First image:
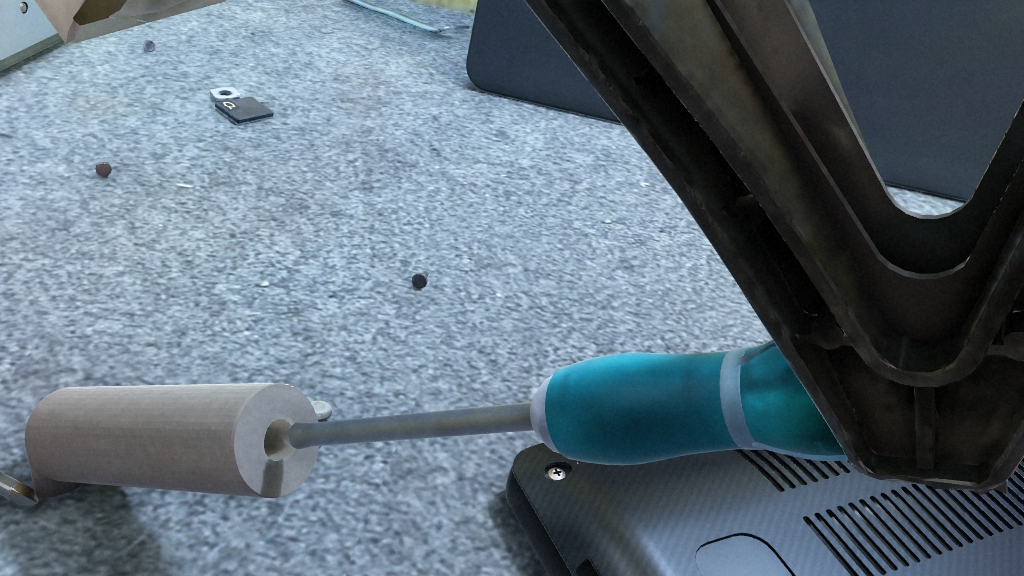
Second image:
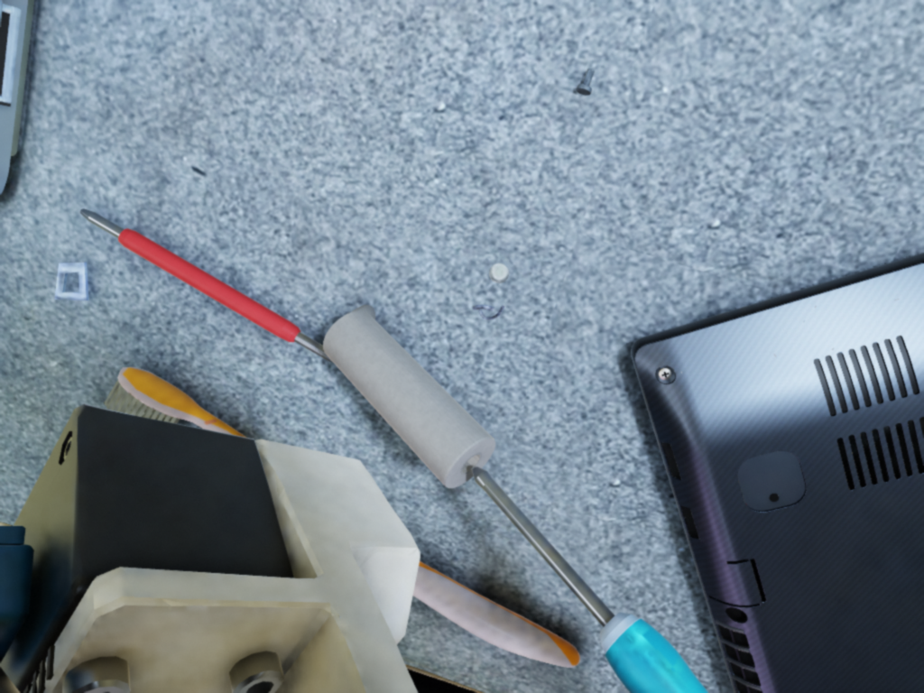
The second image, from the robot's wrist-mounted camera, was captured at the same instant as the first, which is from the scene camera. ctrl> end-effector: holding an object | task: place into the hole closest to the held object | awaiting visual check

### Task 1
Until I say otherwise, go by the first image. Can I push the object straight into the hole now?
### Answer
Not yet. Tilt the object's tail end 5 deg toward the bottom of the picture and 2 deg to the far side, pivoting on its leading end. Then push it straight in.
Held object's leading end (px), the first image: [286, 436]
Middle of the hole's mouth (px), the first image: [279, 440]
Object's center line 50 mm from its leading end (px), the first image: [539, 410]
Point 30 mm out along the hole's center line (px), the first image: [420, 444]
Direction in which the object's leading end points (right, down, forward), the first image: [-0.81, 0.16, 0.56]
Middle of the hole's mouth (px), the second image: [471, 463]
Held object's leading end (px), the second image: [474, 469]
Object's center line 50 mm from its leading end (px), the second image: [608, 616]
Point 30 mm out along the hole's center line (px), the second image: [548, 544]
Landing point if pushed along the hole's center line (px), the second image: [469, 463]
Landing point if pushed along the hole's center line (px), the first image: [277, 436]
